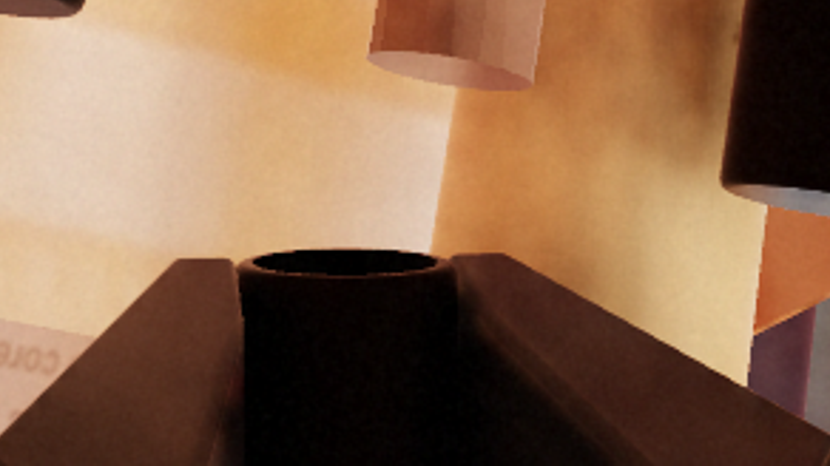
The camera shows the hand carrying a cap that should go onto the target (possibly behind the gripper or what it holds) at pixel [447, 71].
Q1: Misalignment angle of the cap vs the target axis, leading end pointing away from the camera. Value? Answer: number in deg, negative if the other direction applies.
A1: -11
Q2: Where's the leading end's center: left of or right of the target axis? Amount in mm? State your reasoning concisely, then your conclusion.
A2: Leading end at (345, 261), target at (447, 71)
Gap along the axis ≈ 13.2 mm
Pushed straight on, it lands at (378, 65)
Its miss has a component of 69.2 px left
Scale that way ≈ 15.12 px/mm
Offset = 69.2 / 15.12 = 4.6 mm
Final answer: left, 4.6 mm
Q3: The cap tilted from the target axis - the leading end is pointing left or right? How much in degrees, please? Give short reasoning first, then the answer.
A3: Leading end at (345, 261)
10 mm back along its center line: (347, 415)
If it were straight, that would be at (318, 416)
The difference has a component of 28.2 px right
At about 15.51 px/mm, that's 28.2 / 15.51 = 1.8 mm
Its back end leans asin(1.8 / 10) = 10° that way, so its leading end points left
Final answer: left, 10 deg
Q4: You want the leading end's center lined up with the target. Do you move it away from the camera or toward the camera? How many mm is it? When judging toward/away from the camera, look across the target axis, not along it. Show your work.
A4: Leading end at (345, 261), target at (447, 71)
Gap along the axis ≈ 13.2 mm
Pushed straight on, it lands at (378, 65)
Its miss has a component of 6.1 px away from the camera
Scale that way ≈ 2.55 px/mm
Offset = 6.1 / 2.55 = 2.4 mm
Final answer: toward, 2.4 mm
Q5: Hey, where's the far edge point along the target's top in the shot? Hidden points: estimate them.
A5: (443, 85)
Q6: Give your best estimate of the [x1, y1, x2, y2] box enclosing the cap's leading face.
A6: [234, 246, 457, 278]
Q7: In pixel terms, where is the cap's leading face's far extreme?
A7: (346, 246)
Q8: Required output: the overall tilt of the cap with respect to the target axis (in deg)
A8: 15 deg
